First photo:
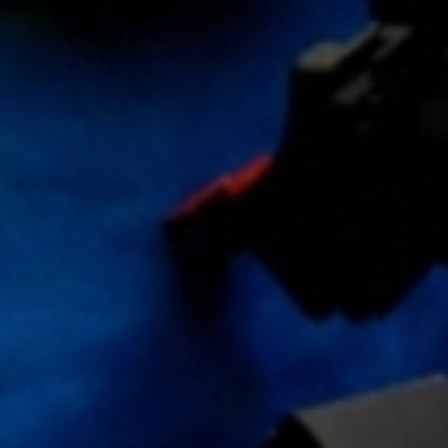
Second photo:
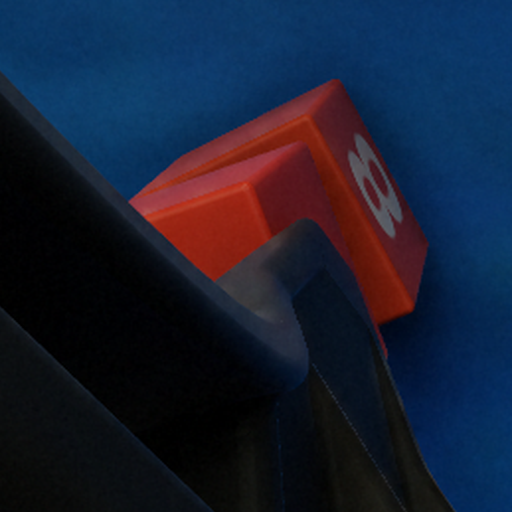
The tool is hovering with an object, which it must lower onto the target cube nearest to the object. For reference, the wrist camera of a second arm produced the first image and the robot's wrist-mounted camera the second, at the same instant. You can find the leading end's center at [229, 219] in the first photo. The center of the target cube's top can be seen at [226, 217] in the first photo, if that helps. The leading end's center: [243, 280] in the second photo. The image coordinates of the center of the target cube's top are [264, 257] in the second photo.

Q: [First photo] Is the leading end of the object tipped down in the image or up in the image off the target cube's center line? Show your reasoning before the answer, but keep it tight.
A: Leading end at [229, 219]
10 mm back along its center line: [240, 212]
If it were straight, that would be at [241, 213]
The difference has a component of 1.6 px up in the image
At about 2.2 px/mm, that's 1.6 / 2.2 = 0.7 mm
Its back end leans asin(0.7 / 10) = 4° that way, so its leading end points down in the image
=> Down
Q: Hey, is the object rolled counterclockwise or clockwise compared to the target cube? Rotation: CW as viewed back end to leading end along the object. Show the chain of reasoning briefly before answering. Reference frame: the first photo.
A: Across its leading end, its midline runs from [213, 191] to [245, 247]
Matched to the target cube, that would run from [211, 193] to [247, 245]
So it's rolled about 6° clockwise
=> Clockwise
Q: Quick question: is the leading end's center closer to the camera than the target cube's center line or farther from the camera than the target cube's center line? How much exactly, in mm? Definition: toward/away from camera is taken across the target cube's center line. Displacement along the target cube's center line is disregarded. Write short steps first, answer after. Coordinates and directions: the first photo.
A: The first photo: leading end at [229, 219], target cube at [226, 217]
The second photo: leading end at [243, 280], target cube at [264, 257]
Let g be the gap along the axis, d the offset away from the first photo's camera, and s the offset downward in the first photo
s ≈ 1.2 mm
In the first photo it looks 1.0 mm out along the axis: 0.61 g + 0.8 d = 1.0
In the second photo it looks 3.9 mm out along the axis: 0.36 g - 0.66 d + 0.65 s = 3.9
Solving: g = 4.6 mm, d = -2.2 mm
=> Closer, 2.2 mm
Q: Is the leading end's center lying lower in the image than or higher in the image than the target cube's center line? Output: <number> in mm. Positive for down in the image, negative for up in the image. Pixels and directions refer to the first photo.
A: 1.2
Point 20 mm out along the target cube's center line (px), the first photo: [250, 206]
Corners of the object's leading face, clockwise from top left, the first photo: [191, 206], [234, 177], [265, 231], [223, 262]
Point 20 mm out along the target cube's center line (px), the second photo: [231, 309]
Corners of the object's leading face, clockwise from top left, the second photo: [105, 209], [306, 137], [391, 357], [184, 414]
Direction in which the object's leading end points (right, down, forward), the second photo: [0.34, -0.10, 0.94]
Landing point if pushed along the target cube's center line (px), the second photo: [250, 269]
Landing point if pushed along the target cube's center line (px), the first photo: [224, 222]
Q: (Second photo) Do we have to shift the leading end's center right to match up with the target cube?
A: Yes
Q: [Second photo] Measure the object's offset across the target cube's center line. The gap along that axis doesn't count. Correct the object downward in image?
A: No
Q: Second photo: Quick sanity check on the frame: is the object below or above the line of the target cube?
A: Below
